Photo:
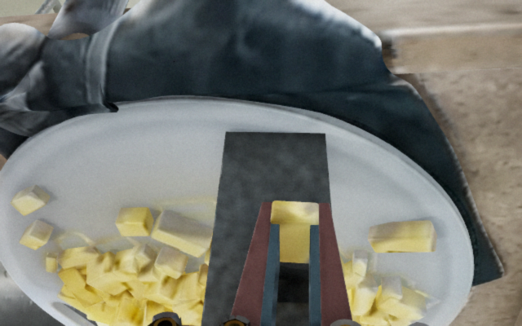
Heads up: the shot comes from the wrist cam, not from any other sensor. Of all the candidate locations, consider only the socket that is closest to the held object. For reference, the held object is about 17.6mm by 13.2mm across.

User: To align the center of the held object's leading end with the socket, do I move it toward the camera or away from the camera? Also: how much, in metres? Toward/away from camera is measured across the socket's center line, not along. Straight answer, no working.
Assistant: toward, 0.0093 m

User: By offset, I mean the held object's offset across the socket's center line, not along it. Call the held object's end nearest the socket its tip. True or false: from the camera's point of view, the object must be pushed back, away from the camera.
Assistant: False

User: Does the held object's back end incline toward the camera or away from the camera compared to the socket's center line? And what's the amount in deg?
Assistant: away, 14°

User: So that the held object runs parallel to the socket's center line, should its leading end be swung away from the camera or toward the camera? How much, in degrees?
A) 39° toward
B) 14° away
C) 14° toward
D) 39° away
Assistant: B

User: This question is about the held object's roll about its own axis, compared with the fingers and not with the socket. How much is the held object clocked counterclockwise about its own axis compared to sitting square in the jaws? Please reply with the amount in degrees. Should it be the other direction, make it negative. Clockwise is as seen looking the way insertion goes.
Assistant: 0

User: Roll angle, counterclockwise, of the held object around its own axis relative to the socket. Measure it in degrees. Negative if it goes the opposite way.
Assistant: -3

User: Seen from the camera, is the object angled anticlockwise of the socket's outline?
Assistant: No
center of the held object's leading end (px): (293,252)
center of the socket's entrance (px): (291,282)
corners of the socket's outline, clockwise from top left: (263,262), (319,263), (321,303), (261,301)
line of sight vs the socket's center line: 33°
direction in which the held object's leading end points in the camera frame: [-0.01, 0.86, 0.51]
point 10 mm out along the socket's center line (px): (292,266)
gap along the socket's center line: 0.0063 m
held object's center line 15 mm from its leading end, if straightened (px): (294,227)
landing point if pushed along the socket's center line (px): (292,261)
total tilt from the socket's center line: 14°
